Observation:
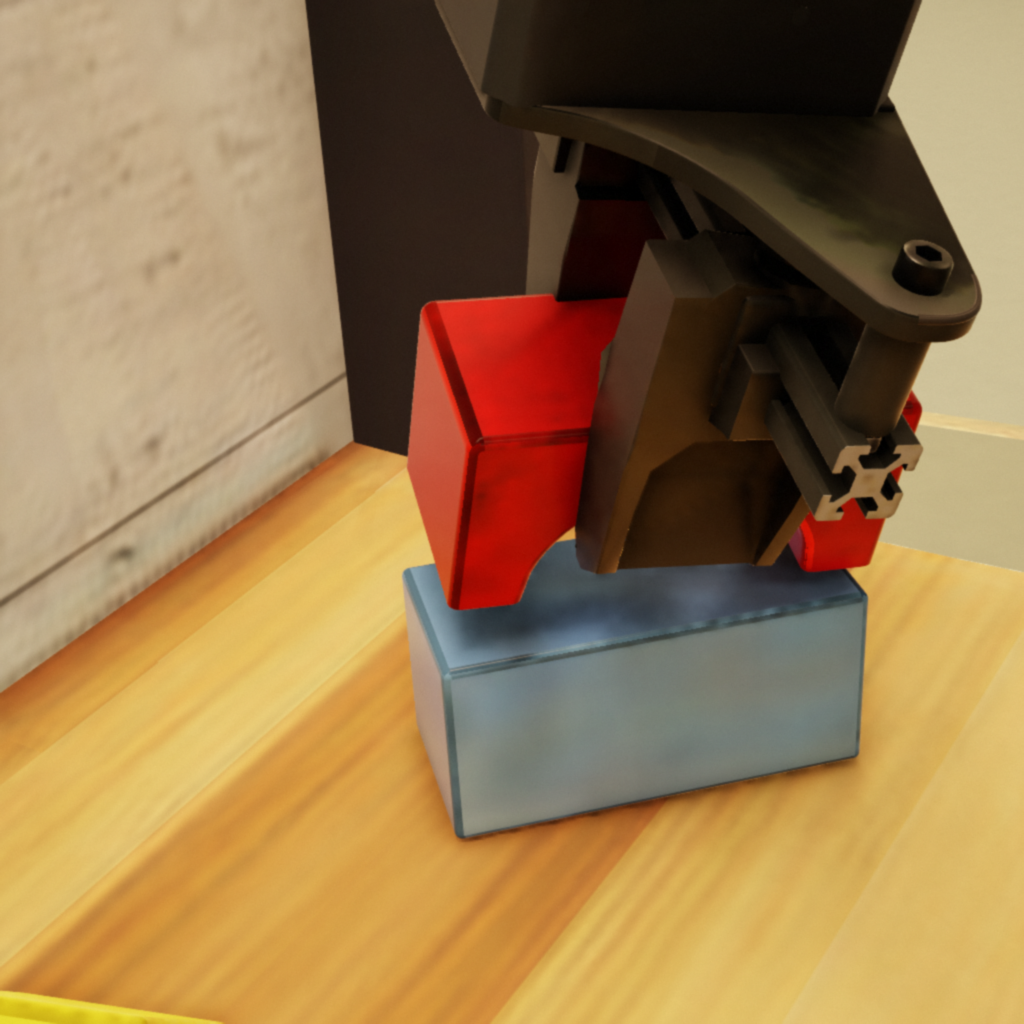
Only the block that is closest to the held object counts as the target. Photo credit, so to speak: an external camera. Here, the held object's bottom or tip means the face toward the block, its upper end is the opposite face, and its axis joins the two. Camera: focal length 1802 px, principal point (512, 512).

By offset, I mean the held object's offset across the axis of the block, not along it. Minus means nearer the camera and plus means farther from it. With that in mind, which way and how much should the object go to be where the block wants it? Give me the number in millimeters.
-3.6 mm

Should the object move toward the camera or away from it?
toward

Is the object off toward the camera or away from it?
away

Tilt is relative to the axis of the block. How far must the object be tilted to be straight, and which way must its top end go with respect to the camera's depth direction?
13 degrees, top end away from the camera

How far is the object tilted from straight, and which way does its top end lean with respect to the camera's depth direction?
13 degrees, top end toward the camera

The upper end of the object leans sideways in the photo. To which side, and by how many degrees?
Right, 10°

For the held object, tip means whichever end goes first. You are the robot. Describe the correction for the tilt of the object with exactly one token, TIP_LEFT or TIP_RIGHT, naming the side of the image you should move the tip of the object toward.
TIP_RIGHT

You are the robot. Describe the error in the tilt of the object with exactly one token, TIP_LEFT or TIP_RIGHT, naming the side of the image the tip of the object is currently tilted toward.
TIP_LEFT

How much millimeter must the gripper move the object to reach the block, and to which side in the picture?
1.2 mm to the left

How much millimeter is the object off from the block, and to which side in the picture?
1.2 mm to the right

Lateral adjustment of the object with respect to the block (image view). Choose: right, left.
Left
